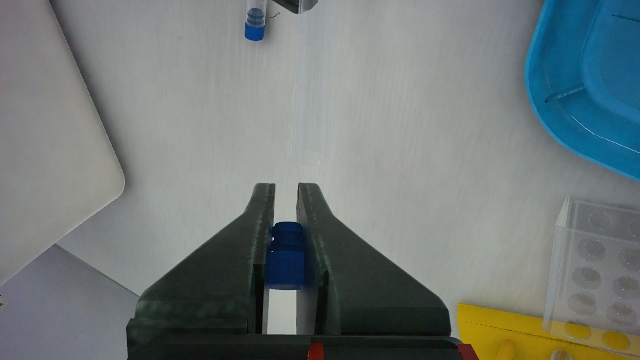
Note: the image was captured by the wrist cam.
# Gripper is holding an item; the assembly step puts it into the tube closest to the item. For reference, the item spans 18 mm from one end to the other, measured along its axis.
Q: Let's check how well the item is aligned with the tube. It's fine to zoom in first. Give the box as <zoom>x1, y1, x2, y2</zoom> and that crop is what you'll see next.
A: <zoom>190, 110, 410, 330</zoom>
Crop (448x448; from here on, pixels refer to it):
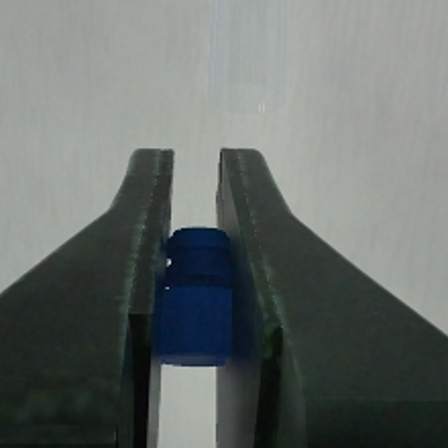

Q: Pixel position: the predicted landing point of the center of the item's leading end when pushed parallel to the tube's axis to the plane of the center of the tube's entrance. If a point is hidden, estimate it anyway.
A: (206, 104)

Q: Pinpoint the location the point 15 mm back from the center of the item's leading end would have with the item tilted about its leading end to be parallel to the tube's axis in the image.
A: (194, 339)

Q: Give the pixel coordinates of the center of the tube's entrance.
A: (246, 98)

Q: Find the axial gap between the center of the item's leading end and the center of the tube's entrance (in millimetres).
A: 20 mm

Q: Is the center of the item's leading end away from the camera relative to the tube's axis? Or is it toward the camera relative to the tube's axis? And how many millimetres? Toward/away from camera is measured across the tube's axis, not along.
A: away, 3 mm

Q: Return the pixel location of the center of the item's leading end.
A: (200, 233)
